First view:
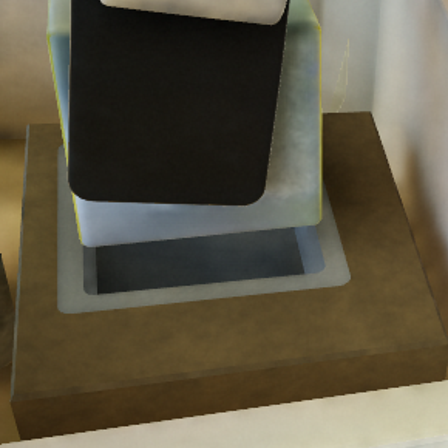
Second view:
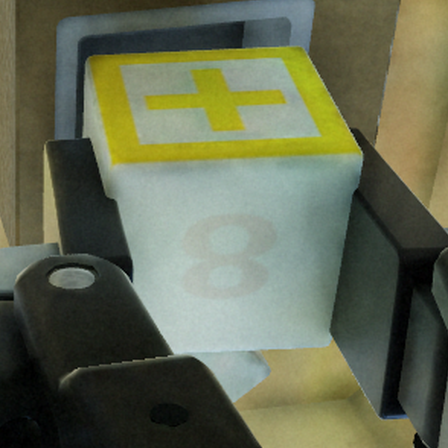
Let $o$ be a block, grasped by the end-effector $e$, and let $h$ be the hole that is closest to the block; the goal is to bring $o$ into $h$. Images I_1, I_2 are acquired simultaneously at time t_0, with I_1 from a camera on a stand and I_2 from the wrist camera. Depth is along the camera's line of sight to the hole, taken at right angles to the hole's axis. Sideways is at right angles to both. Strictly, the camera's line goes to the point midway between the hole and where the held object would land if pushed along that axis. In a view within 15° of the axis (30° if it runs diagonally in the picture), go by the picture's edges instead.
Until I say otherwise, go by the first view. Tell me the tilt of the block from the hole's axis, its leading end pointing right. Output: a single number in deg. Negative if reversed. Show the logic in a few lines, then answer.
Leading end at [197, 180]
10 mm back along its center line: [190, 117]
If it were straight, that would be at [193, 122]
The difference has a component of 1.9 px left
At about 7.99 px/mm, that's 1.9 / 7.99 = 0.2 mm
Its rear end leans asin(0.2 / 10) = 1° that way, so its leading end points right
Answer: 1

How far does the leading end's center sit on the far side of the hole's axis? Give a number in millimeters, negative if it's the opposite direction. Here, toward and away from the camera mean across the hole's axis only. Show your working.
The first view: leading end at [197, 180], hole at [200, 211]
The second view: leading end at [186, 141], hole at [178, 123]
Let g be the gap along the axis, d the offset away from the first view's camera, and s the offset to the right in the first view
s ≈ -0.1 mm
In the first view it looks 4.3 mm out along the axis: 0.77 g + 0.64 d = 4.3
In the second view it looks 2.8 mm out along the axis: 0.56 g - 0.44 d - 0.7 s = 2.8
Solving: g = 5.2 mm, d = 0.4 mm
Answer: 0.4

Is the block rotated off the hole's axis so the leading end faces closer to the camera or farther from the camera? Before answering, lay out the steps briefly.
Leading end at [197, 180]
10 mm back along its center line: [190, 117]
If it were straight, that would be at [193, 122]
The difference has a component of 5.2 px farther from the camera
At about 4.31 px/mm, that's 5.2 / 4.31 = 1.2 mm
Its rear end leans asin(1.2 / 10) = 7° that way, so its leading end points closer to the camera
Answer: Closer

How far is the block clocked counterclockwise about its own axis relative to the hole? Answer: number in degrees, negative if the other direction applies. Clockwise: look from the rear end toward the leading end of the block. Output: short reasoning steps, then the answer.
Across its leading end, its midline runs from [79, 190] to [306, 172]
Matched to the hole, that would run from [79, 189] to [306, 172]
So it's rolled about 0°
Answer: 0
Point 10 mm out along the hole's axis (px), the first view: [196, 155]
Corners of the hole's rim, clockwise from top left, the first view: [81, 153], [295, 143], [326, 272], [81, 296]
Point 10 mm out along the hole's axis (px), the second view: [199, 158]
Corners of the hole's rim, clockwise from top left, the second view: [78, 34], [292, 16], [269, 202], [72, 222]
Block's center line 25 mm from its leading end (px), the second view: [222, 246]
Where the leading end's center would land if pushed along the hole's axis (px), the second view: [175, 123]
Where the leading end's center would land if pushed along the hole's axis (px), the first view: [199, 209]
